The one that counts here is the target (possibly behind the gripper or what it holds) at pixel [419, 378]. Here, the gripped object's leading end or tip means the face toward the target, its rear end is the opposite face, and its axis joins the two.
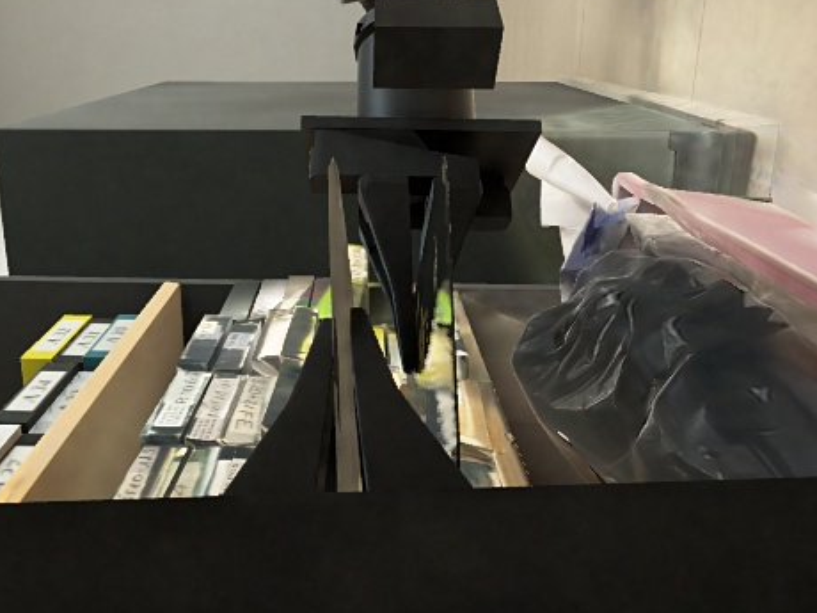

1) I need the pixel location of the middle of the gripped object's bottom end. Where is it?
(354, 366)
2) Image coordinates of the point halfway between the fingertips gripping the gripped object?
(343, 328)
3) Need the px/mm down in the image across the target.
2.9
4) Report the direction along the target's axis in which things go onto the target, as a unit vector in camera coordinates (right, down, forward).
[1.00, 0.01, -0.05]
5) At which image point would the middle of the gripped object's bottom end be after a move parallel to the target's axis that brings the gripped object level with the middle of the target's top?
(422, 368)
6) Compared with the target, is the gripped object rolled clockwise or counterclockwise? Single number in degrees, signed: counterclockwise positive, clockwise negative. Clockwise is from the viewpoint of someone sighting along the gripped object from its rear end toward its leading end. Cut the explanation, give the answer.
-13
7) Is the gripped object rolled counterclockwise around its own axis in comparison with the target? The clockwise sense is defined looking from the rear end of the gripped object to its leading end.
No
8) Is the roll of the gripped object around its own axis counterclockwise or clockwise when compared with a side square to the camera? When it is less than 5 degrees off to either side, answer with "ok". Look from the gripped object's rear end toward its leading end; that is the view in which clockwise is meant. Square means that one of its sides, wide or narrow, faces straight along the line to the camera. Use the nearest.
ok
